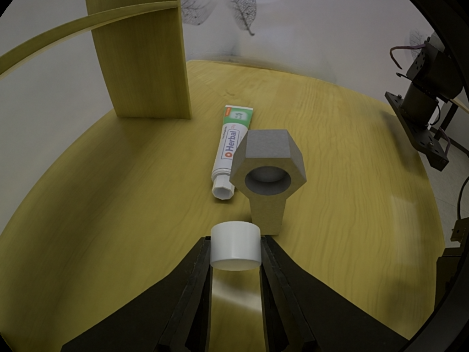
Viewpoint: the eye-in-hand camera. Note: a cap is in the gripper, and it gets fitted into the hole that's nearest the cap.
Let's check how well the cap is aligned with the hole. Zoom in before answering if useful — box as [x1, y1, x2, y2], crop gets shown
[170, 110, 350, 290]
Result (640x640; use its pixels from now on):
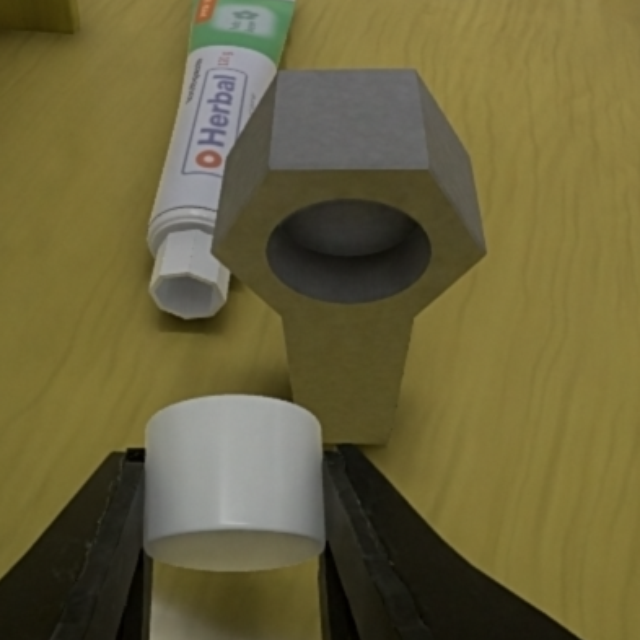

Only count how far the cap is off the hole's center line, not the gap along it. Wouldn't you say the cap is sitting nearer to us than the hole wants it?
No

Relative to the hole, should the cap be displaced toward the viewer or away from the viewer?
Toward the viewer

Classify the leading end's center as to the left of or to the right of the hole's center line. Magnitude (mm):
Left, 15.7 mm

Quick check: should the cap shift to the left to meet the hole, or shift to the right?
It should shift to the right.
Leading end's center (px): (233, 432)
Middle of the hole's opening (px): (348, 256)
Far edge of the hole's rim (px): (341, 303)
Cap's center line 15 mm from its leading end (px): (233, 531)
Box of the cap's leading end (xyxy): [145, 393, 320, 463]
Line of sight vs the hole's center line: 51°
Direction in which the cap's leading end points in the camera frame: [0.00, -0.76, 0.65]
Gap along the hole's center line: 29.2 mm
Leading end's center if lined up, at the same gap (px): (346, 422)
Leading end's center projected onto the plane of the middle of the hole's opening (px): (251, 273)
